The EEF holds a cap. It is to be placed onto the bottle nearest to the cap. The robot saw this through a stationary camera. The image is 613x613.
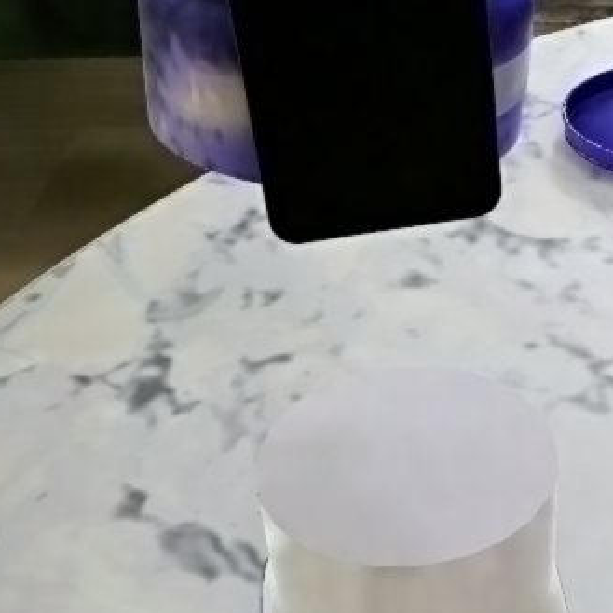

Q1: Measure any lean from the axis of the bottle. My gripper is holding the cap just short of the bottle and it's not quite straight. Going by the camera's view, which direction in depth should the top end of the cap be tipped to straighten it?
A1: Toward the camera
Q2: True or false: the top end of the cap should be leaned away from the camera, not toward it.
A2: False
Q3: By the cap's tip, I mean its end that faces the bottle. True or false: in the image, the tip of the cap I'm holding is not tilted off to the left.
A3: False
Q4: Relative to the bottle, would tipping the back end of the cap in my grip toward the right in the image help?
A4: No
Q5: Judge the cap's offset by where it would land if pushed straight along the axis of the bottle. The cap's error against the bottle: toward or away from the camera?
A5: Away
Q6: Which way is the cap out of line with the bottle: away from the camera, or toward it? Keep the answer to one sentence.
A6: It is out of line away from the camera.
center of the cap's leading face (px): (336, 116)
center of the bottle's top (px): (405, 456)
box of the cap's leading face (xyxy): [149, 53, 520, 196]
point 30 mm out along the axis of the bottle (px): (385, 237)
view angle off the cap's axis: 69°
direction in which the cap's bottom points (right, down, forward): [-0.05, 0.79, 0.62]
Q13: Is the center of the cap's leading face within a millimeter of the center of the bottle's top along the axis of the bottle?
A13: no
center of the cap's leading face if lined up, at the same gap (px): (381, 180)
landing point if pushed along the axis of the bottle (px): (366, 384)
